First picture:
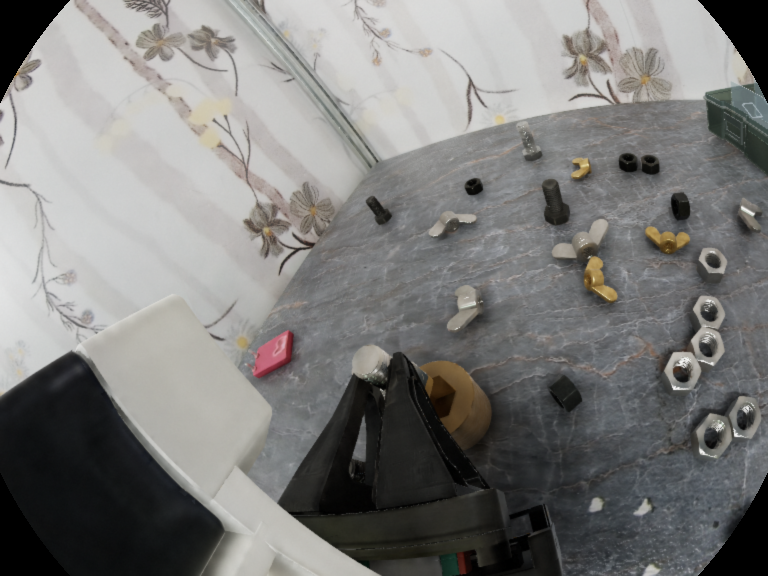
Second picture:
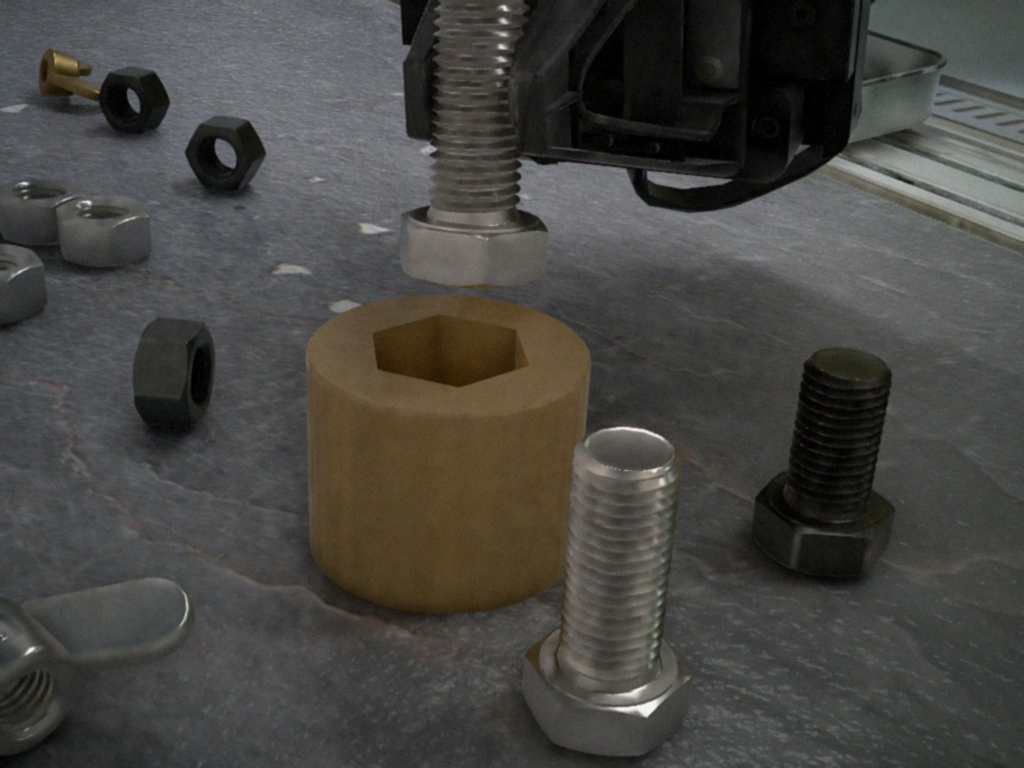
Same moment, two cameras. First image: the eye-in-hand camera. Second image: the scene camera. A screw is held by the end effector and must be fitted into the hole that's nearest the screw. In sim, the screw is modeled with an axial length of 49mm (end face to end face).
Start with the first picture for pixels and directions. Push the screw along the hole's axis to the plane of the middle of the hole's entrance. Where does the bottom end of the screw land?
[424, 398]

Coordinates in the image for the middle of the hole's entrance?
[432, 399]

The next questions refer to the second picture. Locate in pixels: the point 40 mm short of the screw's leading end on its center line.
[480, 38]

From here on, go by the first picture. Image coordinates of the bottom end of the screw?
[411, 389]

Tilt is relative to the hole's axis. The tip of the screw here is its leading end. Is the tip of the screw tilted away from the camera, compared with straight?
Yes

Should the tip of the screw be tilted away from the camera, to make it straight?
No

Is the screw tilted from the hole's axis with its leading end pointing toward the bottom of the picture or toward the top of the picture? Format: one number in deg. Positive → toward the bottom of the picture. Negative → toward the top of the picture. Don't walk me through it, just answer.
-2

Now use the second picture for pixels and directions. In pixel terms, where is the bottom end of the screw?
[471, 272]

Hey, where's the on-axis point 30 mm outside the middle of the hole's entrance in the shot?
[454, 191]

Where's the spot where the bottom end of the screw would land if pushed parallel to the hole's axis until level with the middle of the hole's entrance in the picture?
[468, 358]

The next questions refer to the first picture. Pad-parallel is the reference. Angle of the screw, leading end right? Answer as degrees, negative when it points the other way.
0

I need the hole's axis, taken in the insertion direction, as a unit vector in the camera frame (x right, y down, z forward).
[0.54, 0.60, 0.59]

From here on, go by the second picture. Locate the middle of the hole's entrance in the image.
[449, 348]

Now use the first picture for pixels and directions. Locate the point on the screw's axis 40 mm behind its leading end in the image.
[376, 366]

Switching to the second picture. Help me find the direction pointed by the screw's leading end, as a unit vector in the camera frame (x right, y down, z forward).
[-0.05, 0.95, 0.31]

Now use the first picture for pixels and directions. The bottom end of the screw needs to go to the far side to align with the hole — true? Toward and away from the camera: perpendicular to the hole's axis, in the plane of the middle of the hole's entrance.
No
